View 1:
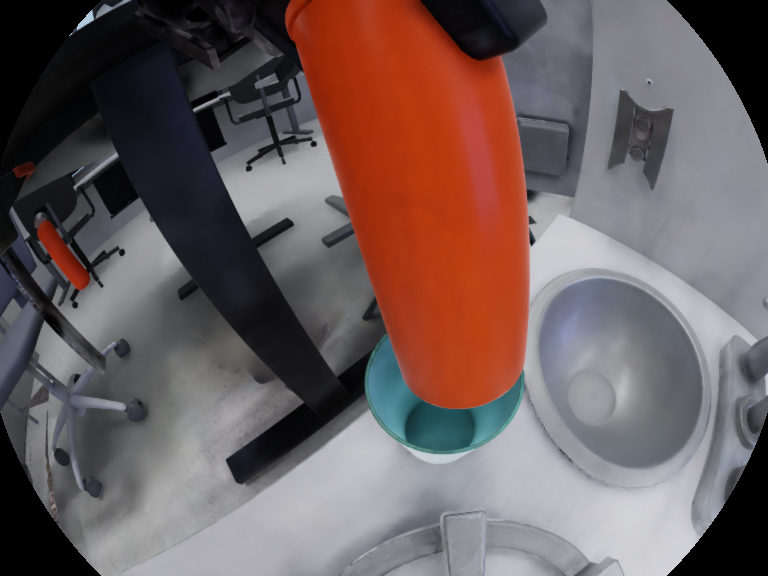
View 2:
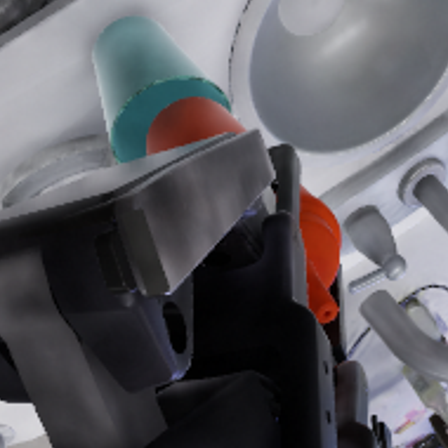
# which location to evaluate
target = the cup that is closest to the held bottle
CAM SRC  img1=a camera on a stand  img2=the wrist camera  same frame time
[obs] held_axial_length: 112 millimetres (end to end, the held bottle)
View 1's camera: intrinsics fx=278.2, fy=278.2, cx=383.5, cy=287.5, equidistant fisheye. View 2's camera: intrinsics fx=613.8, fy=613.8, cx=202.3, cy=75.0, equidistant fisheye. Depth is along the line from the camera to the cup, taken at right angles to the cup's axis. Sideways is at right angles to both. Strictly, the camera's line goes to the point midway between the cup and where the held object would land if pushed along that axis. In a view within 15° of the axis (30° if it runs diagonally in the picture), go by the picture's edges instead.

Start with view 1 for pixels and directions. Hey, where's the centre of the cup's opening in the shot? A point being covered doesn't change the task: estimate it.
[445, 373]
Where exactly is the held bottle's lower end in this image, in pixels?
[462, 357]
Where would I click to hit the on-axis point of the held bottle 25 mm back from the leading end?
[452, 282]
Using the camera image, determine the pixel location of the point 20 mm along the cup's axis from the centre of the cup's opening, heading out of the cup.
[447, 336]
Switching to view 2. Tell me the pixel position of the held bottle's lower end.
[191, 140]
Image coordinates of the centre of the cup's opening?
[173, 131]
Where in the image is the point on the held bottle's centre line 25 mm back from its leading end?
[210, 166]
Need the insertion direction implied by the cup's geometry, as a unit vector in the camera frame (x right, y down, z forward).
[-0.33, -0.49, 0.80]
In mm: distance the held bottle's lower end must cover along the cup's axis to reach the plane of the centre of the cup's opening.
7.0 mm
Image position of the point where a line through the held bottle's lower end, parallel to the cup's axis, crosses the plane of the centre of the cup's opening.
[185, 130]
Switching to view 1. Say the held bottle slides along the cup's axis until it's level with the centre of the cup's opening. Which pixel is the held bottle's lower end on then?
[460, 368]
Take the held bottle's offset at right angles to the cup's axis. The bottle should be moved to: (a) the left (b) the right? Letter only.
a
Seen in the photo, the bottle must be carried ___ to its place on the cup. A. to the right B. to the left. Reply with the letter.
B
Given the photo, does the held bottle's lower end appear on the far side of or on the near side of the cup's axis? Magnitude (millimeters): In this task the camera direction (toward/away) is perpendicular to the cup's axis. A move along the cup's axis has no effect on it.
2.1 mm to the far side
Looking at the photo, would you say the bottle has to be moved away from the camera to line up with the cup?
No
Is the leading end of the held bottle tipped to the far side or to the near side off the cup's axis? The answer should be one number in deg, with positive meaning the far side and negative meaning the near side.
-12.2
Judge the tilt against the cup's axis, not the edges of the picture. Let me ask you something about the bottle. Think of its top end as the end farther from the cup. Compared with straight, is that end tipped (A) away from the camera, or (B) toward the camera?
A
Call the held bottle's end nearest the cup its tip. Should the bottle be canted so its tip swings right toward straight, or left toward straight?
Left
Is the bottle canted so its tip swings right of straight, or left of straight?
Right
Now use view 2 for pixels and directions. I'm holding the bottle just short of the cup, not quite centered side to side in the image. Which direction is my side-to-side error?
Rightward.
